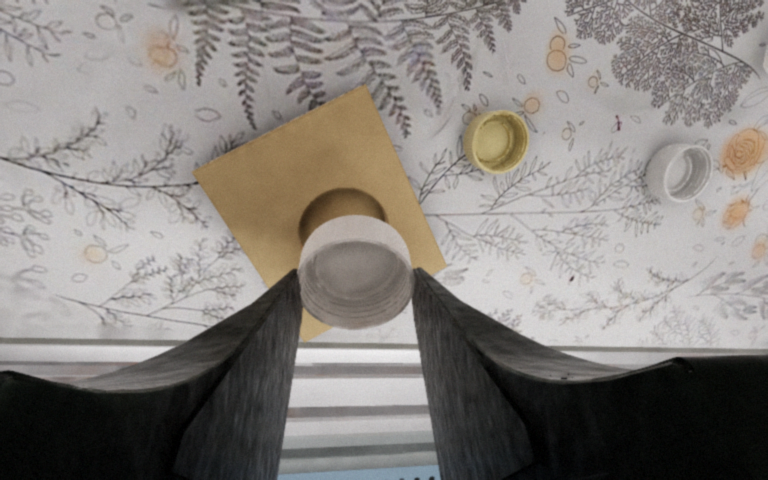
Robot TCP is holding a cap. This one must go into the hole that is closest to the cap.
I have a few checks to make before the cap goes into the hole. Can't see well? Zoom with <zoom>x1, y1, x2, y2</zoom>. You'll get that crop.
<zoom>250, 170, 430, 350</zoom>
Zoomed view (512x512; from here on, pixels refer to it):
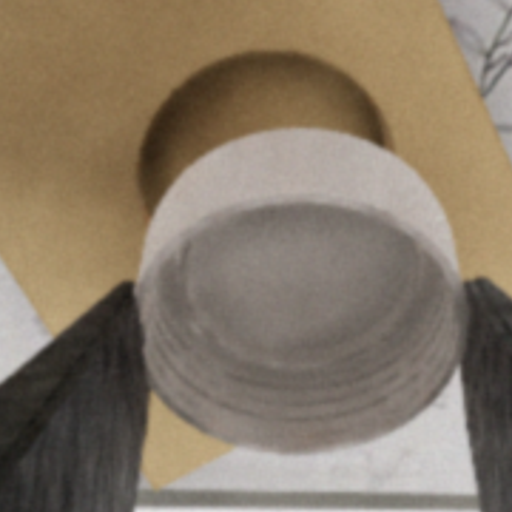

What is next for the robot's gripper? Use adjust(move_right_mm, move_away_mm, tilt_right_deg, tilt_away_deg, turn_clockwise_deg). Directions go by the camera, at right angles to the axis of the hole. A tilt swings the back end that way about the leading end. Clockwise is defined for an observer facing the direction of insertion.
adjust(0.1, -0.6, 13, -12, 0)
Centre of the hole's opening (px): (270, 179)
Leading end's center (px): (300, 254)
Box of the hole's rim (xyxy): [136, 50, 396, 300]
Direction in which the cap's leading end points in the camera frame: [-0.07, -0.55, 0.83]
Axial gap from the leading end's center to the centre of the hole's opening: 32.7 mm
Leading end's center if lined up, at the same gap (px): (299, 250)
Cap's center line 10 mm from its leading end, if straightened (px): (311, 281)
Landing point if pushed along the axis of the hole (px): (271, 183)
